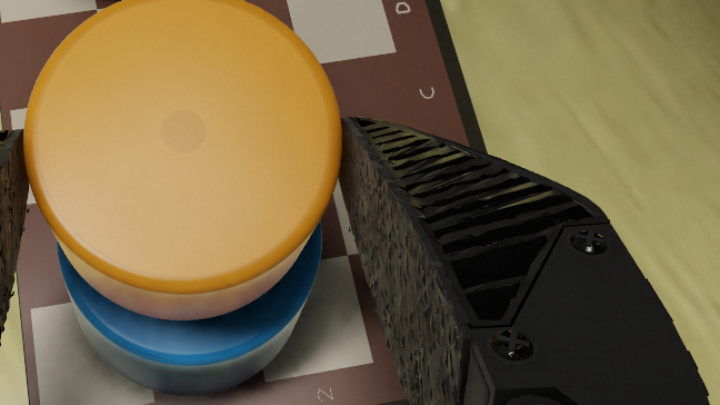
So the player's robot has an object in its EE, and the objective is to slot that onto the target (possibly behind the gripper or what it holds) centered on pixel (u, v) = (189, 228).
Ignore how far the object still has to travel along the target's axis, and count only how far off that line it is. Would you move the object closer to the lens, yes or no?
Yes
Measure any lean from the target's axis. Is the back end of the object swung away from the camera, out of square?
No
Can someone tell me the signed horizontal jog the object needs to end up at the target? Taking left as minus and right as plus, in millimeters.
+1.7 mm
